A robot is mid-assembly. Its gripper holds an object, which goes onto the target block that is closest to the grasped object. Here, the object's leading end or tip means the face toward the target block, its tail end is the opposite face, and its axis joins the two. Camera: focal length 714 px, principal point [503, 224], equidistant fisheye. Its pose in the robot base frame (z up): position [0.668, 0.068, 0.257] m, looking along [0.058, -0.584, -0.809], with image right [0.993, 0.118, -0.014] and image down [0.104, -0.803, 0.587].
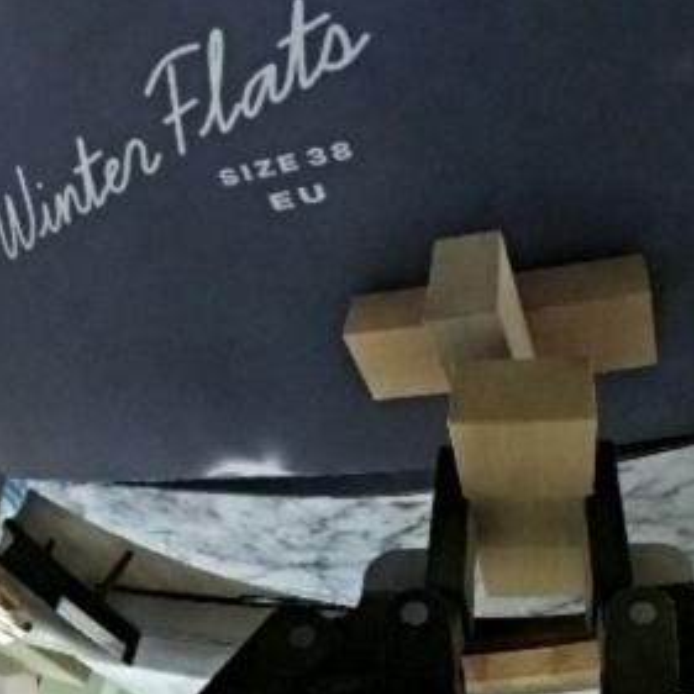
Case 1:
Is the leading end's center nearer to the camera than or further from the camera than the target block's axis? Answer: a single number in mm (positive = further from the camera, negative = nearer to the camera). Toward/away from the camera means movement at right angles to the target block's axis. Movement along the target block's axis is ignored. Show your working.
Leading end at [529, 470], target block at [502, 435]
Gap along the axis ≈ 6.5 mm
Pushed straight on, it lands at [529, 447]
Its miss has a component of 11.7 px further from the camera
Scale that way ≈ 2.63 px/mm
Offset = 11.7 / 2.63 = 4.4 mm
Answer: 4.4
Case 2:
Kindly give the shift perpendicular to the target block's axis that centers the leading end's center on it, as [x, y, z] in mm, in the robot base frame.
[-6.5, 3.6, 0.0]
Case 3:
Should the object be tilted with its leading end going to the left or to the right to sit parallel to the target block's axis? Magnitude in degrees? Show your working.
Leading end at [529, 470]
10 mm back along its center line: [530, 509]
If it were straight, that would be at [530, 509]
The difference has a component of 0.2 px to the right
At about 4.74 px/mm, that's 0.2 / 4.74 = 0.0 mm
Its tail end leans asin(0.0 / 10) = 0° that way
Answer: 0°
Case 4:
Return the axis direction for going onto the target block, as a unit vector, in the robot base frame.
[0.00, 0.00, -1.00]
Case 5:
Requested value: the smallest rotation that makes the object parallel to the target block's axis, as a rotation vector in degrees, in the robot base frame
[-1, 0, 0]
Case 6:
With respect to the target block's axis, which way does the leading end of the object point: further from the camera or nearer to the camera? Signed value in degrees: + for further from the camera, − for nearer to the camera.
-1
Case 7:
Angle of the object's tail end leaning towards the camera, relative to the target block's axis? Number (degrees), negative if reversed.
-1
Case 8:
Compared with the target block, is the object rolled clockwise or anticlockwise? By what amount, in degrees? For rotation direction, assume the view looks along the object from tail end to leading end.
clockwise, 8°
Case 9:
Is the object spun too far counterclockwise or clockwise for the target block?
Clockwise
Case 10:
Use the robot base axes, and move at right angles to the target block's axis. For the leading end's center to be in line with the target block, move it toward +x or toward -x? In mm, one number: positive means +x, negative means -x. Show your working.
Move to the right ≈ -6.0 mm, along [0.99, 0.13, 0.00]
Move further from the camera ≈ -4.4 mm, along [0.13, -0.99, 0.00]
x: -6.0 × 0.99 + -4.4 × 0.13 = -6.5 mm
Answer: -6.5
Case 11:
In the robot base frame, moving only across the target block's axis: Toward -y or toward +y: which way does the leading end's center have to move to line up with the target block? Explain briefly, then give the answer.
Move to the right ≈ -6.0 mm, along [0.99, 0.13, 0.00]
Move further from the camera ≈ -4.4 mm, along [0.13, -0.99, 0.00]
y: -6.0 × 0.13 + -4.4 × -0.99 = 3.6 mm
Answer: +y
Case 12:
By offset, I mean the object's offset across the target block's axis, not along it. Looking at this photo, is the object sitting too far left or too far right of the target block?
It's sitting too far right.
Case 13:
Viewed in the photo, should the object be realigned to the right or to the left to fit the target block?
Left
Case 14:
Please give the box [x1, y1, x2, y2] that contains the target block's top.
[429, 314, 558, 519]
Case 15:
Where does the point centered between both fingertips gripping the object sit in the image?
[529, 473]
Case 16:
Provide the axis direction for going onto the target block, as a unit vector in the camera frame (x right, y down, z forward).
[0.01, -0.59, 0.81]
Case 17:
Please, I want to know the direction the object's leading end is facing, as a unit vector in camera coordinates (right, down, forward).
[0.01, -0.60, 0.80]
